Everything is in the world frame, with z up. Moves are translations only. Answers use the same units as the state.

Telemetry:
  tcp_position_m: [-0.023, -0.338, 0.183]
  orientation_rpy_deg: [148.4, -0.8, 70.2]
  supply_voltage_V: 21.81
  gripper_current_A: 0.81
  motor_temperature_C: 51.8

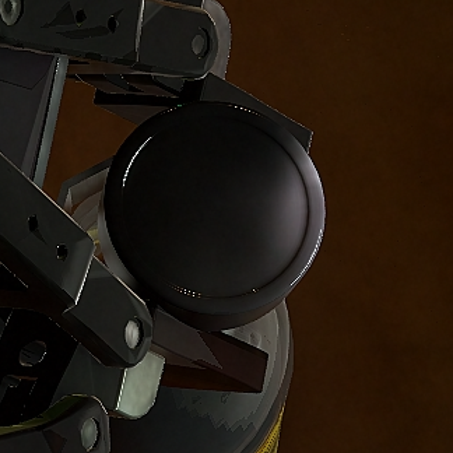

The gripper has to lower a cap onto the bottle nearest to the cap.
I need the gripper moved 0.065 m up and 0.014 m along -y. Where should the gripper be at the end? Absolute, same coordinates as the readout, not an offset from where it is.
[-0.023, -0.352, 0.248]
